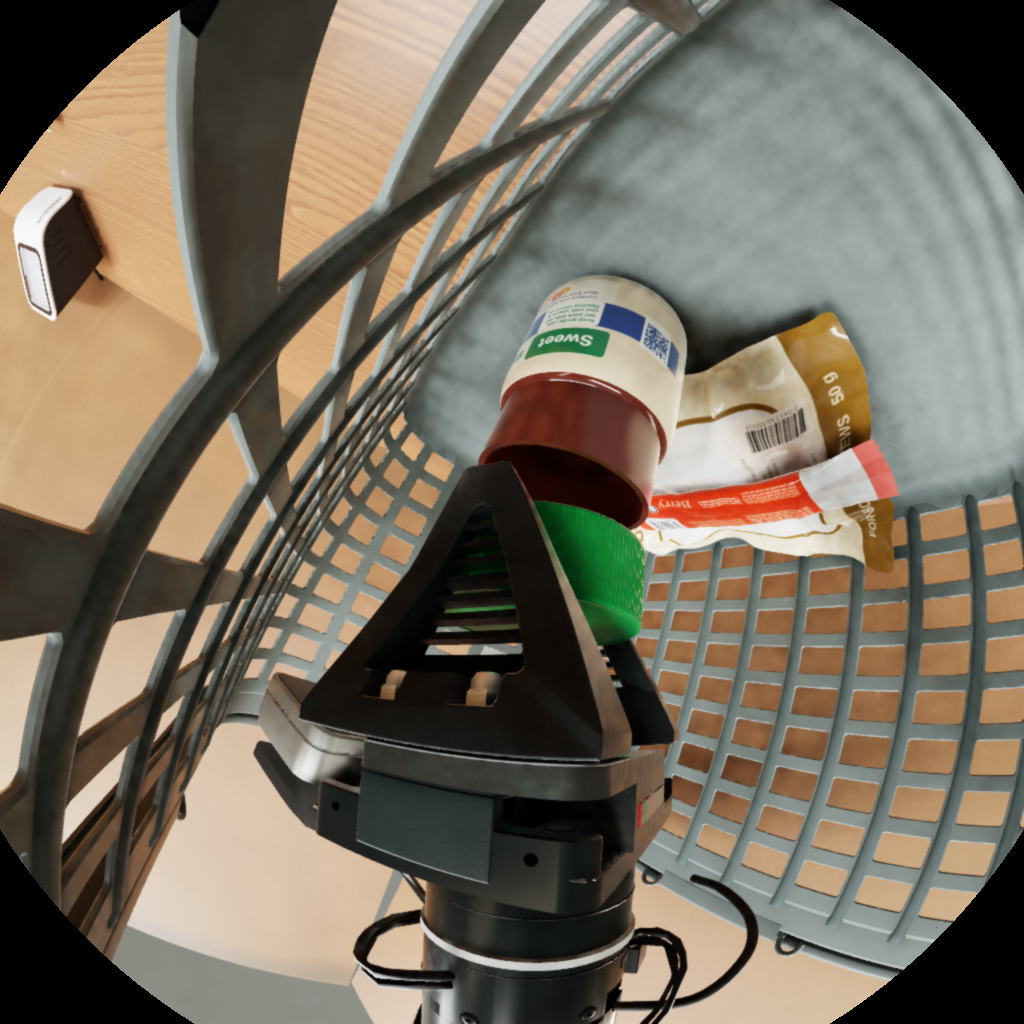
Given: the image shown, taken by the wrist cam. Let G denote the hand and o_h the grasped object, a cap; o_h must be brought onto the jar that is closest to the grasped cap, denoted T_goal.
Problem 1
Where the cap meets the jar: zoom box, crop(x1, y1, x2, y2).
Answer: crop(390, 310, 730, 650)
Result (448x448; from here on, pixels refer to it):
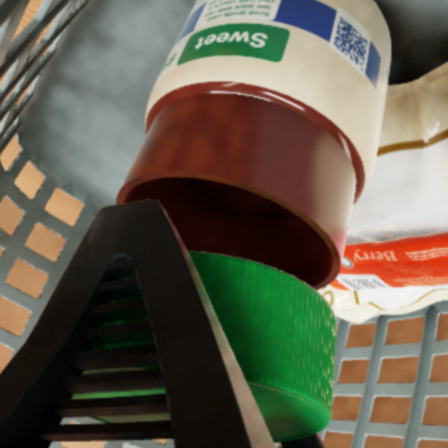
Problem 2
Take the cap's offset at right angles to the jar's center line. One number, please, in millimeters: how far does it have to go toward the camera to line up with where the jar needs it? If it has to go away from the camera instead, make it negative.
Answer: +8.0 mm
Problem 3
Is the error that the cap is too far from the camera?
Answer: Yes
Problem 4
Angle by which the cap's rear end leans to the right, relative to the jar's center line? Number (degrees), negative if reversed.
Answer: +12
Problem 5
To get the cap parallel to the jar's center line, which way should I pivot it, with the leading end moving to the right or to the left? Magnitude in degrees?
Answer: Right, 12°
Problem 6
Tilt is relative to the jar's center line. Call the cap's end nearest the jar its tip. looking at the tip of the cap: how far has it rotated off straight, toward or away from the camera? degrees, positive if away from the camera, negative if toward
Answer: +8°
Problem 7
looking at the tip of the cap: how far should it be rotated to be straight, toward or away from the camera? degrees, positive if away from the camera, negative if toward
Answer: -8°
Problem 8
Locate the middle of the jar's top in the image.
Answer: [225, 243]
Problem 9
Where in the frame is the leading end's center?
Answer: [200, 320]
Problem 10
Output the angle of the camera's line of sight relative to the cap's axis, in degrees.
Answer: 66°
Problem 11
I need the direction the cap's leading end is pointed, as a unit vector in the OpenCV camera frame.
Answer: [0.14, -0.86, 0.48]
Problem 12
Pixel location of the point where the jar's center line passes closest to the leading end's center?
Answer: [200, 310]
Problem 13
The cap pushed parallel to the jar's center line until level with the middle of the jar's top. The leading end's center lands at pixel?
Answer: [223, 256]
